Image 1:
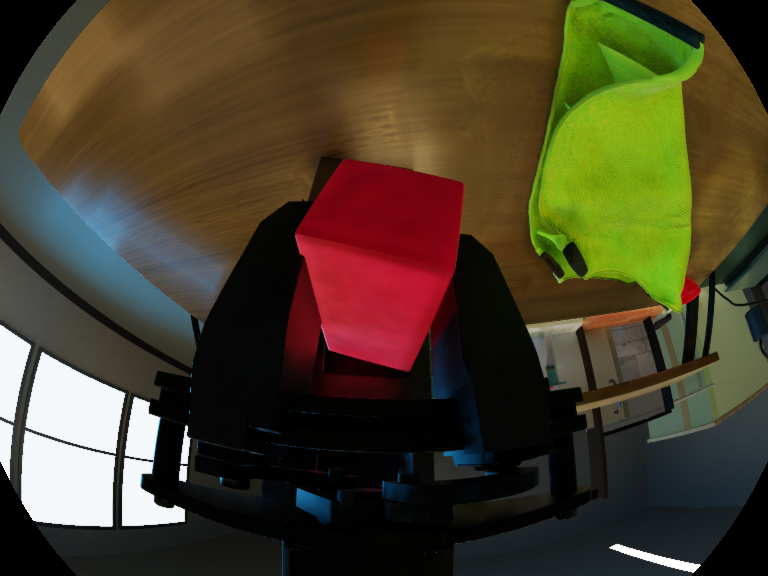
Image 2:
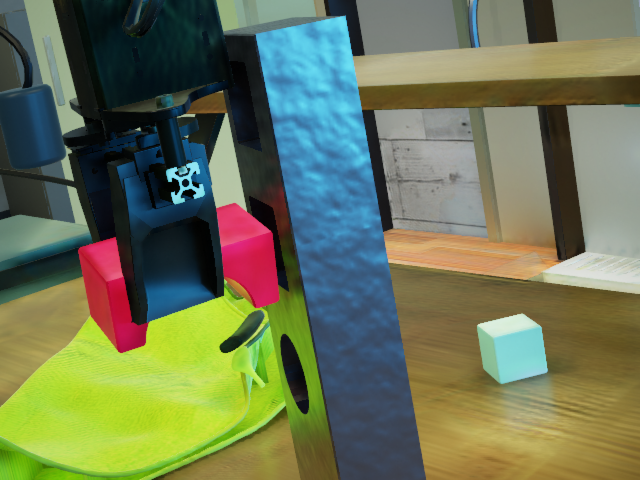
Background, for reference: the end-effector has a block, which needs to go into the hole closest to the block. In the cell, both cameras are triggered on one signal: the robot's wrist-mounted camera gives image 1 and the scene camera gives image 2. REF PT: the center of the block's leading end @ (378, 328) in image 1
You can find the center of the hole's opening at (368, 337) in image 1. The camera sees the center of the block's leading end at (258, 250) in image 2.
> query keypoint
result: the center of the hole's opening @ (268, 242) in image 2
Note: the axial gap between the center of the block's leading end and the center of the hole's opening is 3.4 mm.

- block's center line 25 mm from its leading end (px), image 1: (381, 291)
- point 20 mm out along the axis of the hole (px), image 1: (378, 313)
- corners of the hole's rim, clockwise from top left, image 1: (329, 298), (409, 306), (411, 378), (321, 372)
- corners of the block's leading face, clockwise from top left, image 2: (236, 201), (273, 230), (280, 301), (244, 269)
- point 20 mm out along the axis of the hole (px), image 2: (213, 256)
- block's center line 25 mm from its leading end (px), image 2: (192, 271)
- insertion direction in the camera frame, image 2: [0.93, -0.24, 0.27]
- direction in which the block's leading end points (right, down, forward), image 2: [0.88, -0.27, 0.39]
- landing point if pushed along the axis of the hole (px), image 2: (267, 248)
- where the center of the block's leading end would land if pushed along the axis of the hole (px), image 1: (376, 331)
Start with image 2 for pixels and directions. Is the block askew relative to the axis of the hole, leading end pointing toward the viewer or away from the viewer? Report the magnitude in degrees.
7 degrees away
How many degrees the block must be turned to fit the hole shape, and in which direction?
14° counterclockwise
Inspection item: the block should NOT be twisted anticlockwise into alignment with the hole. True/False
False
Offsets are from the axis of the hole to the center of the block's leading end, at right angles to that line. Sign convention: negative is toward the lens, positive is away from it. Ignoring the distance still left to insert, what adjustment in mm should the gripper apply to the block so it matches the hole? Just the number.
-3.4
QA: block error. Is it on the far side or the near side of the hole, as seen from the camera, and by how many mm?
Far side, 3.4 mm
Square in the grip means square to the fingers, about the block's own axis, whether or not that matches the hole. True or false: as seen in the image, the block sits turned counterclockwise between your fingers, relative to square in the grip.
False
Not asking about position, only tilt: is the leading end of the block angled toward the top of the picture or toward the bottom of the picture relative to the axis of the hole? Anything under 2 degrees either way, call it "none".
up
